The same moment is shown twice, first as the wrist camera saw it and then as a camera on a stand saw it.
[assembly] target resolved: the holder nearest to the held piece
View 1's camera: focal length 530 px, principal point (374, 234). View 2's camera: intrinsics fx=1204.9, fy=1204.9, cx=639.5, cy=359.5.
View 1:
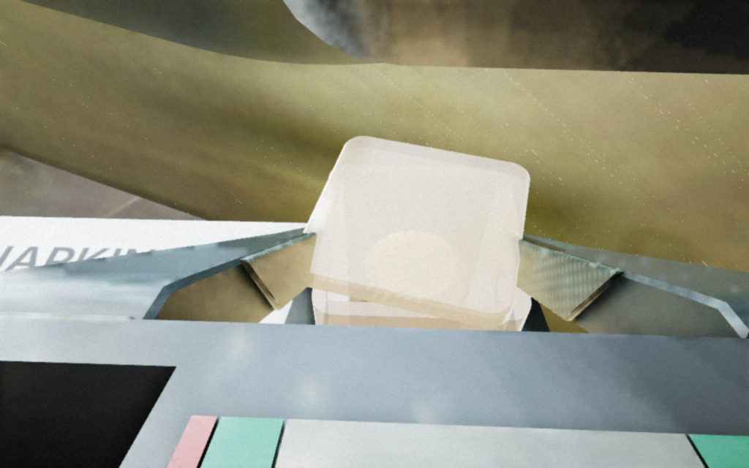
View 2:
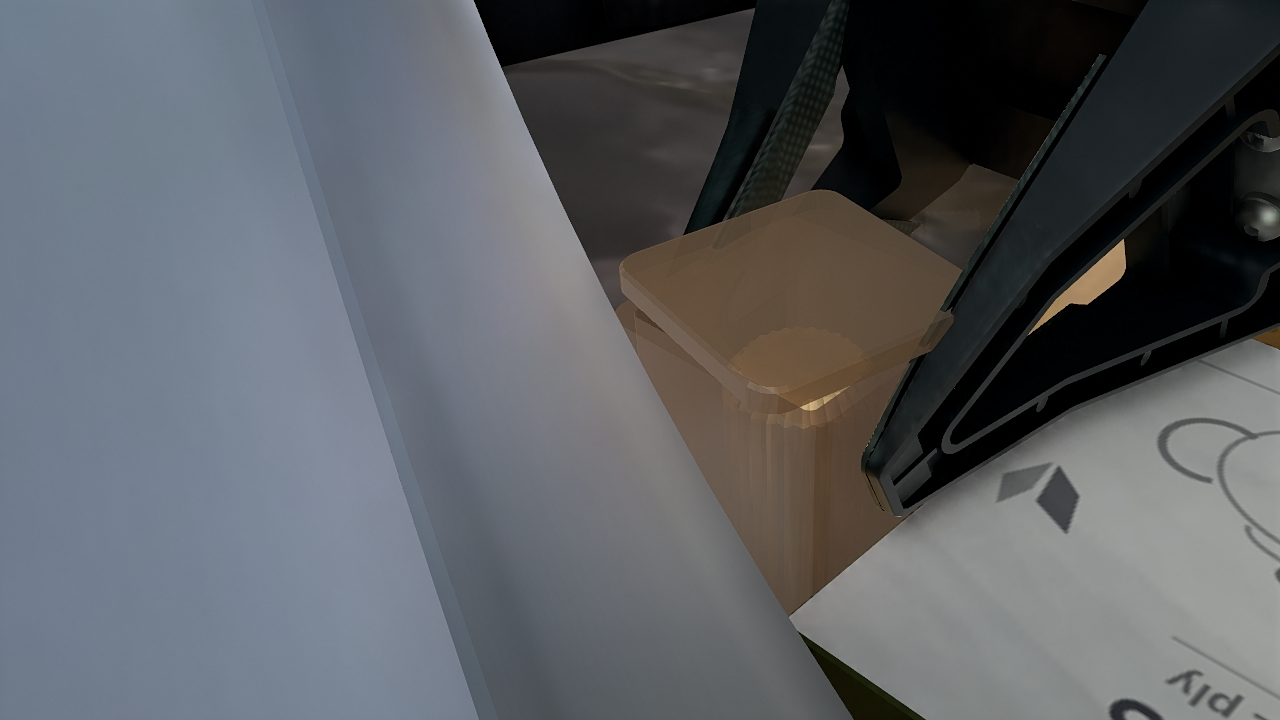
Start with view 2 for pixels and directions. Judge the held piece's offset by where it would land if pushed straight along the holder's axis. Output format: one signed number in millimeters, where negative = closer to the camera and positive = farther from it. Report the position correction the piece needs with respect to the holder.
0.7
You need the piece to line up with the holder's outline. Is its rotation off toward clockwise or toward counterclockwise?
It's off toward clockwise.
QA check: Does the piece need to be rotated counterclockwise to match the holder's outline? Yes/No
Yes
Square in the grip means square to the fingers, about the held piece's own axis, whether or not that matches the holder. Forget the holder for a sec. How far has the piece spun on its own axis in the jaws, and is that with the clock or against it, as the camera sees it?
12.7 degrees with the clock
